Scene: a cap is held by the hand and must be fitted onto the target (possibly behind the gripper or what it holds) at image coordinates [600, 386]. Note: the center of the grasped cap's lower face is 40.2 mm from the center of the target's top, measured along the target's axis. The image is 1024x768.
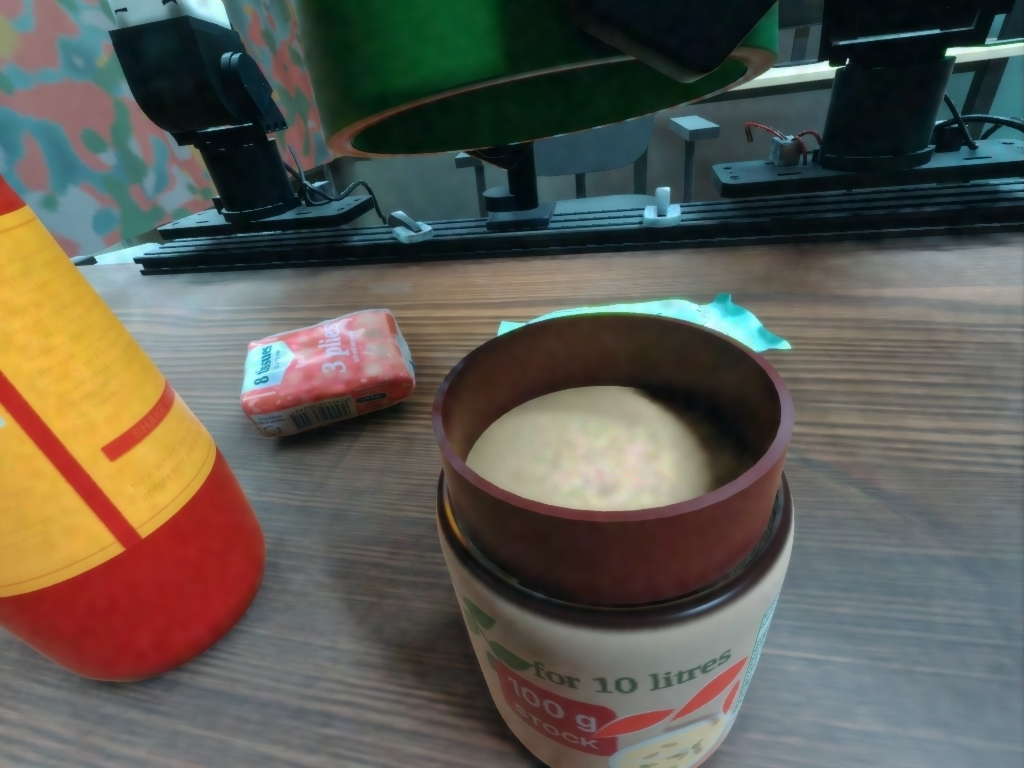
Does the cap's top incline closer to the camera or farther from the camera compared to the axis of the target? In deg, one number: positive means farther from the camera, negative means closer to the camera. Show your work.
If it were straight, the cap would be seen about 85° from end-on
It's seen about 97° from end-on
Its top leans 97 - 85 = 12° farther from the camera, so its bottom points closer to the camera
Answer: 12

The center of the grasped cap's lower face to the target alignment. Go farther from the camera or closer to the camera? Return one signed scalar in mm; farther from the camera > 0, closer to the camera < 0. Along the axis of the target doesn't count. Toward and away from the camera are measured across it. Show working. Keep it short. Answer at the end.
Bottom at [540, 118], target at [600, 386]
Gap along the axis ≈ 40.2 mm
Pushed straight on, it lands at [557, 337]
Its miss has a component of 51.4 px farther from the camera
Scale that way ≈ 2.71 px/mm
Offset = 51.4 / 2.71 = 19.0 mm
Answer: -19.0

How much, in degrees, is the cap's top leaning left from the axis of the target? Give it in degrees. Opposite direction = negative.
3

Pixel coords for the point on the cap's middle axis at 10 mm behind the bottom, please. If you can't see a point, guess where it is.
[531, 46]

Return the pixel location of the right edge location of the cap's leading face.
[761, 75]

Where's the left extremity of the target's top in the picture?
[434, 395]

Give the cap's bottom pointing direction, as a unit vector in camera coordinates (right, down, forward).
[0.16, 0.92, 0.36]

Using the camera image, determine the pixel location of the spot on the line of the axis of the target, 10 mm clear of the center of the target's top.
[598, 335]

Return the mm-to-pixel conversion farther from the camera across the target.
3.3

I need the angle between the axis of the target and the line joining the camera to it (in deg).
56
